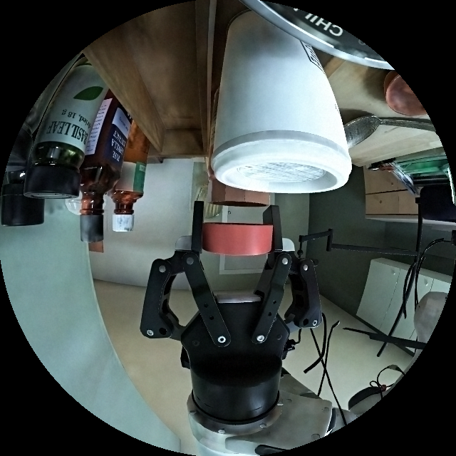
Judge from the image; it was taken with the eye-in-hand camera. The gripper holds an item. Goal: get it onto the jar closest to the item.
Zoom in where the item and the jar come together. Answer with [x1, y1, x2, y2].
[180, 160, 320, 300]
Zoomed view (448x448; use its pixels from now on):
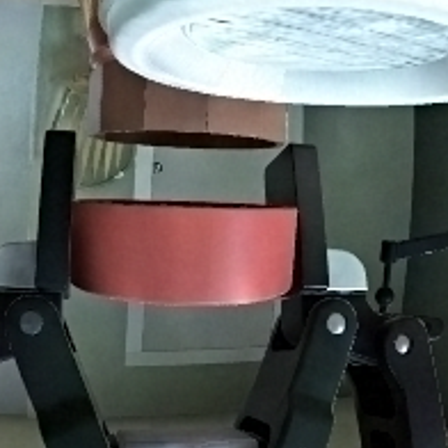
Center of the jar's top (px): [186, 141]
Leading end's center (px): [181, 202]
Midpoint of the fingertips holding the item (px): [180, 137]
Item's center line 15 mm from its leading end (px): [179, 264]
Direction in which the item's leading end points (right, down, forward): [0.03, -1.00, -0.05]
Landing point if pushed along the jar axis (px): [184, 139]
